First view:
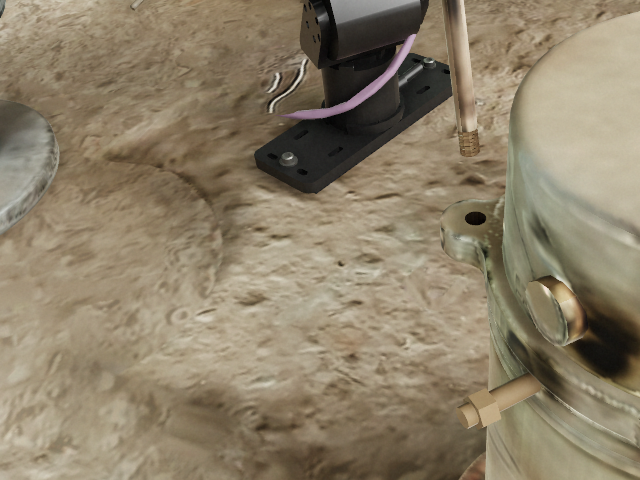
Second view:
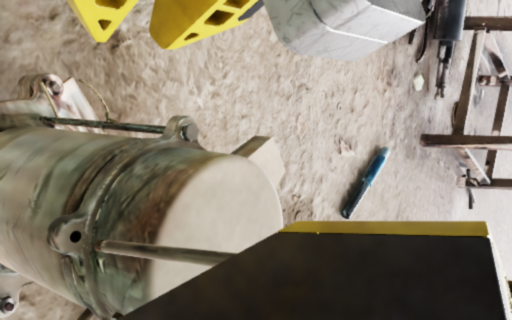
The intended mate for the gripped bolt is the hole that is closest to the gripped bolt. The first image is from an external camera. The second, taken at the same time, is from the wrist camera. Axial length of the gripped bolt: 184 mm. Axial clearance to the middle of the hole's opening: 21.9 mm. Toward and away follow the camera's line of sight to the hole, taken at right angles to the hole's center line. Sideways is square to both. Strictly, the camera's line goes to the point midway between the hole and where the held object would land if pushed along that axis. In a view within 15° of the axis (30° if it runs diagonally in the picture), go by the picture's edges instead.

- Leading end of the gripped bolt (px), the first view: (470, 153)
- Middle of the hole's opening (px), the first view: (475, 218)
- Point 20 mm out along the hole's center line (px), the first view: (476, 161)
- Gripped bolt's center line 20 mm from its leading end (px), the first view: (461, 82)
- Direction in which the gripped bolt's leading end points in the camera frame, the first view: [0.20, 0.84, 0.50]
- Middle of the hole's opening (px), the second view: (75, 236)
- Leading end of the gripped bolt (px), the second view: (98, 245)
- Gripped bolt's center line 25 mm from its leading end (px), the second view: (126, 248)
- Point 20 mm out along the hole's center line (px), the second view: (99, 245)
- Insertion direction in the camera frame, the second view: [-0.77, -0.09, 0.63]
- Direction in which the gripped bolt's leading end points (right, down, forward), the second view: [-0.68, 0.07, 0.73]
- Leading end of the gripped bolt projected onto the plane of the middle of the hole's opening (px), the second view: (72, 235)
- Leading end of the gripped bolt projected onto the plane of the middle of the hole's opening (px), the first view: (469, 216)
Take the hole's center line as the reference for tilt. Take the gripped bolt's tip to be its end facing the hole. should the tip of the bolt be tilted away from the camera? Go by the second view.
no
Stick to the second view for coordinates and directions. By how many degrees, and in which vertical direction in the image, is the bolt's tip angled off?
5.6° down
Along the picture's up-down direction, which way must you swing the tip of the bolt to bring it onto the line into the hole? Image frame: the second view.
Upward
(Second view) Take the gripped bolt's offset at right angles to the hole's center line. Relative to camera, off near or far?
Near
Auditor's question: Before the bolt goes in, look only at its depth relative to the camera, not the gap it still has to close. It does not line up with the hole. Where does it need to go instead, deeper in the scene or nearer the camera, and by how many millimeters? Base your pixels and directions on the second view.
Deeper in the scene, 1.8 mm
